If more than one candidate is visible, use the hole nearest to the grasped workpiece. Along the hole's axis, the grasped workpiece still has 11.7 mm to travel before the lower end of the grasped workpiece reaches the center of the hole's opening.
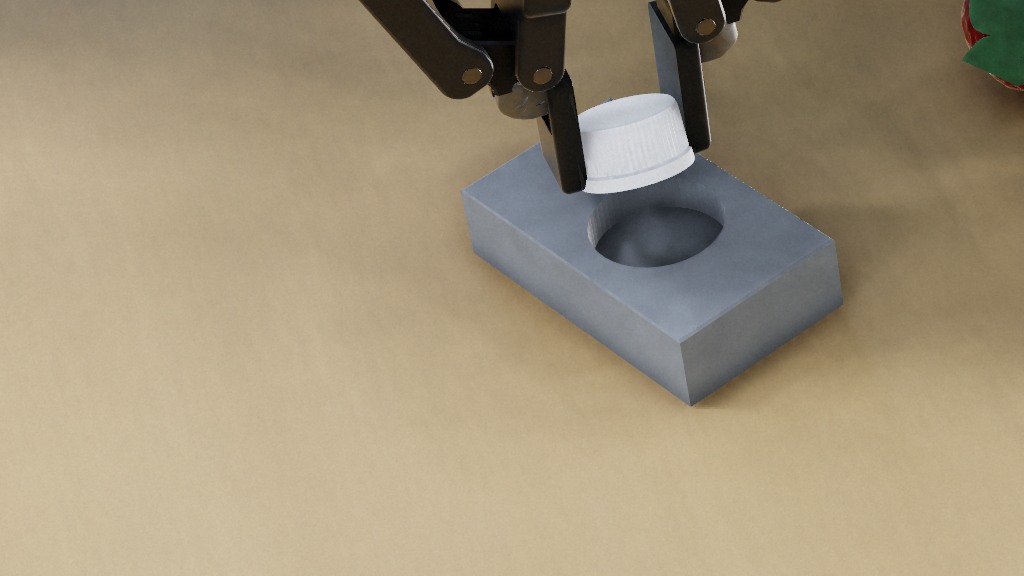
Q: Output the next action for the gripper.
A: Swing the grasped workpiece's top 5° right and 24° toward the camera, pivoting on its bottom. Move the grasped workpiece 3 mm right and 7 mm toward the camera. Then push it straight in.

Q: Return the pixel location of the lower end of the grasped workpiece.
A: (636, 172)

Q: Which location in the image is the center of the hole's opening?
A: (656, 221)

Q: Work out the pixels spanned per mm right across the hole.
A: 3.8

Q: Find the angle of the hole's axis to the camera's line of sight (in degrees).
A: 51°

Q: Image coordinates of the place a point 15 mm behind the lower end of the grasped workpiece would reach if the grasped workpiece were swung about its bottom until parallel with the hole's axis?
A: (629, 128)

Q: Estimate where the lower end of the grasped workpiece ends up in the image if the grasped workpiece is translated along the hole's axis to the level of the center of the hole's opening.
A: (642, 207)
